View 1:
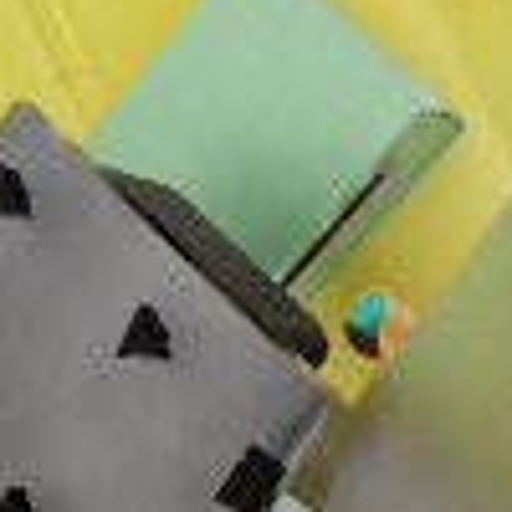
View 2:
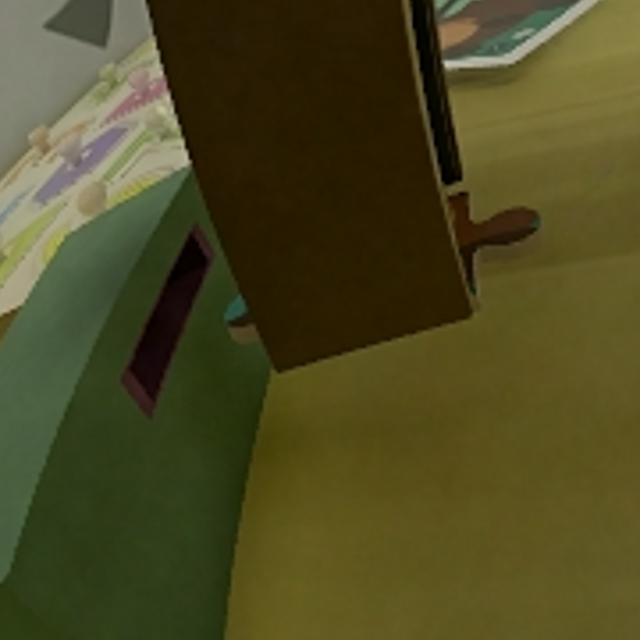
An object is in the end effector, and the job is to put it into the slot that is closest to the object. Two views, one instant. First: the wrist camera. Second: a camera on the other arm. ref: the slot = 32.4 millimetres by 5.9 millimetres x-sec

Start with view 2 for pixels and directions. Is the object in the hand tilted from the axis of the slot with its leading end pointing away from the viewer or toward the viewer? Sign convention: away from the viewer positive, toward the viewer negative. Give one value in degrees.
-9
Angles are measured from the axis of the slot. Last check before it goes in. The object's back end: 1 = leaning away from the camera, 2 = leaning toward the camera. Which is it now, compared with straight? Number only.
1
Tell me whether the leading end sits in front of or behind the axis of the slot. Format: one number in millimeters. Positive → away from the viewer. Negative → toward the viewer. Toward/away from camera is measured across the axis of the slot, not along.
1.0
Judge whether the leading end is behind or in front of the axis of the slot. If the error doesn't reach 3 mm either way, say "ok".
ok
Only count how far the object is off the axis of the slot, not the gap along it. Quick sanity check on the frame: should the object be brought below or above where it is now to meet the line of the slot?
Above
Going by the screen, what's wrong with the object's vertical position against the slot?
It's low
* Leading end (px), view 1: (352, 304)
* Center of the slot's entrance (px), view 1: (306, 259)
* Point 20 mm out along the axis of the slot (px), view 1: (408, 359)
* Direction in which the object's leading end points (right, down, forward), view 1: [-0.80, -0.60, 0.00]
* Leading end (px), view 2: (228, 322)
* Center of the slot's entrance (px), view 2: (172, 310)
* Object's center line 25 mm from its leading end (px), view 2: (379, 272)
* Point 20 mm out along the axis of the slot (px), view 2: (275, 259)
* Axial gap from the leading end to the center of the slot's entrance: 8.3 mm
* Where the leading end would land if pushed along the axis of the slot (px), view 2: (187, 342)
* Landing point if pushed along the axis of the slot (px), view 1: (311, 264)
